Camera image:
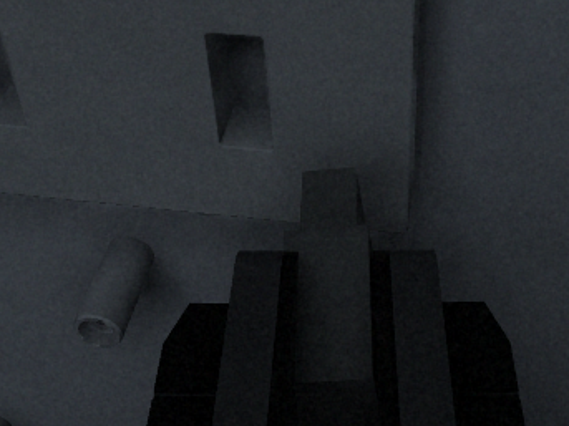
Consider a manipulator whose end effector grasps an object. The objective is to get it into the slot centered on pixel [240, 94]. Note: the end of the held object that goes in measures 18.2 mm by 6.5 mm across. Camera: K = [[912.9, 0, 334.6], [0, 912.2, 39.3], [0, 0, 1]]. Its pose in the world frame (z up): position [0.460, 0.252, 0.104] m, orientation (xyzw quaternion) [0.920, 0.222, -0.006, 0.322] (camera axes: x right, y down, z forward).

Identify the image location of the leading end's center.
(339, 218)
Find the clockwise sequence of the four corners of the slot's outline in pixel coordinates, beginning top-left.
(203, 33), (262, 37), (273, 151), (219, 146)
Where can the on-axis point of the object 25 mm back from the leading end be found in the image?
(336, 401)
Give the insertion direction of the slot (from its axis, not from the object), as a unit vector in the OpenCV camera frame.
[0.15, -0.59, 0.79]
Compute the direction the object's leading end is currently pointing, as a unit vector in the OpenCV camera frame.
[0.01, -0.62, 0.79]
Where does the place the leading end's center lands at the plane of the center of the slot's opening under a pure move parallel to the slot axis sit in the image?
(351, 158)
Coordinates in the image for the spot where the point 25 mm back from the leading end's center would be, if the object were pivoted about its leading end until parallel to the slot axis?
(303, 395)
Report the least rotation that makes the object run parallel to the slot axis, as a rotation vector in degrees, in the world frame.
[2, -8, 0]
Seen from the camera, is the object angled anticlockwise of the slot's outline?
Yes
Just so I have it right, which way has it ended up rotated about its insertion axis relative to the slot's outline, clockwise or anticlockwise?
Anticlockwise
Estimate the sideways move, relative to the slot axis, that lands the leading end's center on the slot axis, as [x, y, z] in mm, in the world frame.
[-17.5, 2.4, 0.0]
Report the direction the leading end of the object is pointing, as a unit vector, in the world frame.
[-0.14, -0.03, -0.99]
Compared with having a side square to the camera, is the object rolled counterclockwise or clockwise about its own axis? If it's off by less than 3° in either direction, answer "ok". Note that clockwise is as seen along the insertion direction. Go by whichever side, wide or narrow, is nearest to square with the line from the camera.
Counterclockwise
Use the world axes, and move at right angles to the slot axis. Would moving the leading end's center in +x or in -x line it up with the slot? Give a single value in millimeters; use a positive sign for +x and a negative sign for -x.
-18
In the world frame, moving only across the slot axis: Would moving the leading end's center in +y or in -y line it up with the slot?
+y
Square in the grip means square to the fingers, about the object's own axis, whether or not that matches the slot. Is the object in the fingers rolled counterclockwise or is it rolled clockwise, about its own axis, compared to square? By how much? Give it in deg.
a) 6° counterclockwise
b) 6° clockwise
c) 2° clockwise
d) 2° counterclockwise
a
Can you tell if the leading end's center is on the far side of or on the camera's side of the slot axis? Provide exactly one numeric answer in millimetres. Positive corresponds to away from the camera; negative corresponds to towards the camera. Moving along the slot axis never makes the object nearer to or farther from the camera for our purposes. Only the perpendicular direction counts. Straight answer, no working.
6
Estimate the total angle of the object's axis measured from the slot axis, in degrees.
8°
